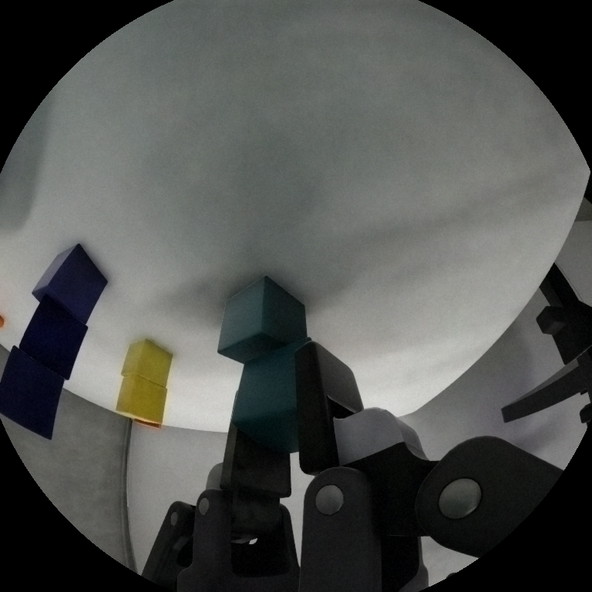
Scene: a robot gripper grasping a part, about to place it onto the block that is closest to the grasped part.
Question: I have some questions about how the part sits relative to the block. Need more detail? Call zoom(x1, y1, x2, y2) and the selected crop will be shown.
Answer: zoom(170, 260, 400, 490)
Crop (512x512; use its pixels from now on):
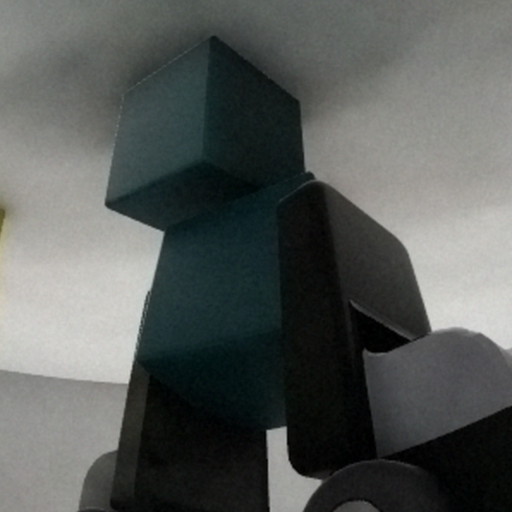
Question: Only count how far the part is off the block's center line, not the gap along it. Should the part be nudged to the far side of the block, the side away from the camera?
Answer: Yes
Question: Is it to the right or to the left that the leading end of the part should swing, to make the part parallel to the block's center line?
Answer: left
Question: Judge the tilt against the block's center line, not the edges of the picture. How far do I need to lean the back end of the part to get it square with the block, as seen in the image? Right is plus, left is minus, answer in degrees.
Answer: 3°
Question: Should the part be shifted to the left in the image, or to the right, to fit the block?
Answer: It should be shifted to the left.
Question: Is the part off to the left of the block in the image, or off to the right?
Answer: It's off to the right.
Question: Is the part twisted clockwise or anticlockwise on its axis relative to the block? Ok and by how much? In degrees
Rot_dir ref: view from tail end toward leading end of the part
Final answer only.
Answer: 11° clockwise
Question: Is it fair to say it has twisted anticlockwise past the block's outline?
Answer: No
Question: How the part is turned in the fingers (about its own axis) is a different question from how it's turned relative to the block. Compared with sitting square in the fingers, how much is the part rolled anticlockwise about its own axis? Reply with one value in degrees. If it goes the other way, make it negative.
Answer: -15
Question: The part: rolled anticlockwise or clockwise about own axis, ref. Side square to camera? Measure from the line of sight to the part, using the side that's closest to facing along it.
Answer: anticlockwise
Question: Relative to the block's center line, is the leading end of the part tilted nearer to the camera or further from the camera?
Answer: further
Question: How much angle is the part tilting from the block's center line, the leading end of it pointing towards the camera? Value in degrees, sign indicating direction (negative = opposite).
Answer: -23
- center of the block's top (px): (205, 213)
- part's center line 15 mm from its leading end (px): (273, 325)
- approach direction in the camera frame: [-0.04, -0.76, 0.64]
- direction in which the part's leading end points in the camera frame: [-0.01, -0.45, 0.89]
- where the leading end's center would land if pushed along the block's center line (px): (271, 211)
